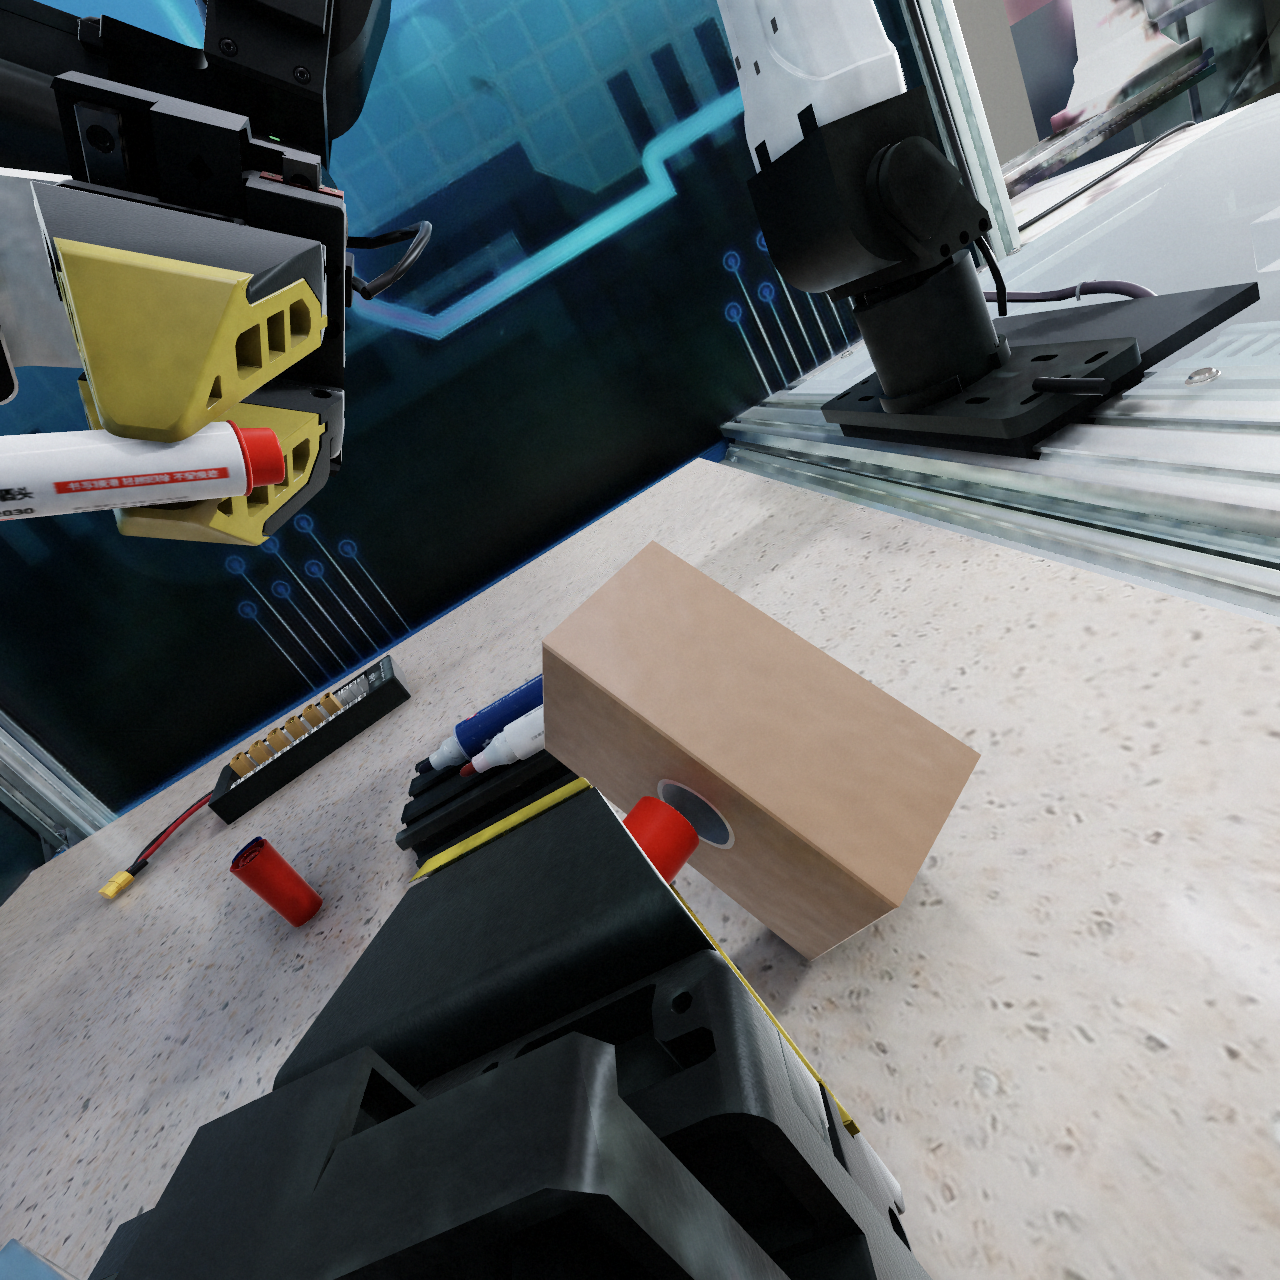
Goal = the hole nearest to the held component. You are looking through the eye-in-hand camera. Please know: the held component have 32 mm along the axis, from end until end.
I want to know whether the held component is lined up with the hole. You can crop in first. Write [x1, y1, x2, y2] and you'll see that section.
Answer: [600, 710, 760, 870]
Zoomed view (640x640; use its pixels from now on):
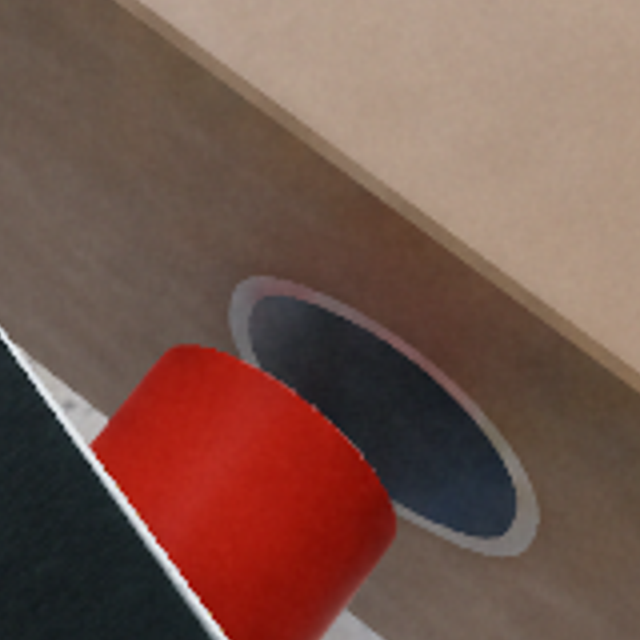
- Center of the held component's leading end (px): (277, 446)
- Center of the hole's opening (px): (379, 418)
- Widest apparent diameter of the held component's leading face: 297 px
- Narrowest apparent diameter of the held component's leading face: 106 px
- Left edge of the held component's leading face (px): (163, 352)
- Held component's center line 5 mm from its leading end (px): (222, 518)
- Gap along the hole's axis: 6.1 mm
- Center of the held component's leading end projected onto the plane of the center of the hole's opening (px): (344, 362)
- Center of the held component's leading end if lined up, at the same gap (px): (314, 501)
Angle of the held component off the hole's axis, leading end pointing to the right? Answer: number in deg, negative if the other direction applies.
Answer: -0.8
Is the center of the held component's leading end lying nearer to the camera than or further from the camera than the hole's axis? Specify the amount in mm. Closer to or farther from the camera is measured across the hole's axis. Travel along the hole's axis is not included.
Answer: 2.8 mm nearer
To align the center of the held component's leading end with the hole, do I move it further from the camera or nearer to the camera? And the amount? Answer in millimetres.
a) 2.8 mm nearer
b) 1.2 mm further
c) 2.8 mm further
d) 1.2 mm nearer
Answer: c
